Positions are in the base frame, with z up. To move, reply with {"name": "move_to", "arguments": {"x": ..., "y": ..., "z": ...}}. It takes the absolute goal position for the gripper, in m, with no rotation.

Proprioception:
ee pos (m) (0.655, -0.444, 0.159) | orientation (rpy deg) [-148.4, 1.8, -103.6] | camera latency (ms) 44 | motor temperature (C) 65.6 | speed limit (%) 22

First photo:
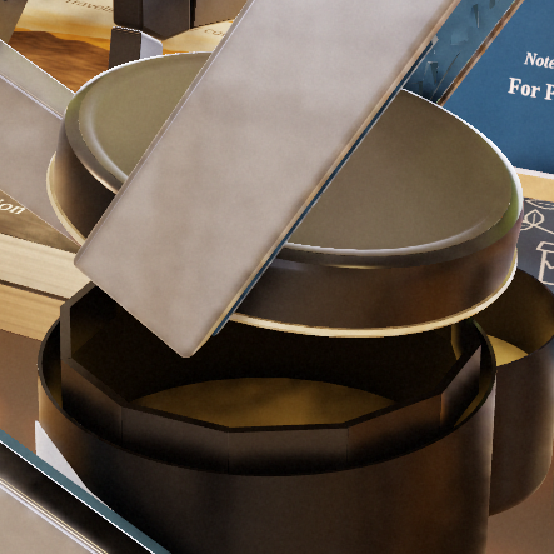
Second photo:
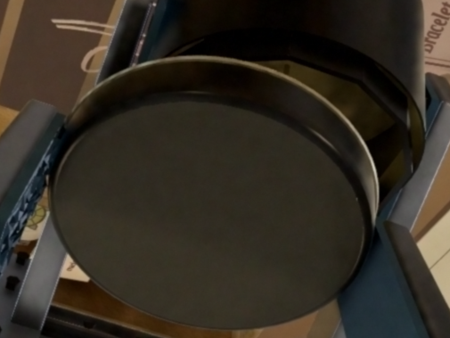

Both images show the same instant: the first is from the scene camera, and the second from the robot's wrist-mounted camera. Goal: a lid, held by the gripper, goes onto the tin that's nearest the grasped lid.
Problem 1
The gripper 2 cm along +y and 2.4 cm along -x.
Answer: {"name": "move_to", "arguments": {"x": 0.631, "y": -0.424, "z": 0.159}}
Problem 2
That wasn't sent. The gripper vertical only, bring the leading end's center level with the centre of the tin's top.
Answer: {"name": "move_to", "arguments": {"x": 0.655, "y": -0.444, "z": 0.147}}
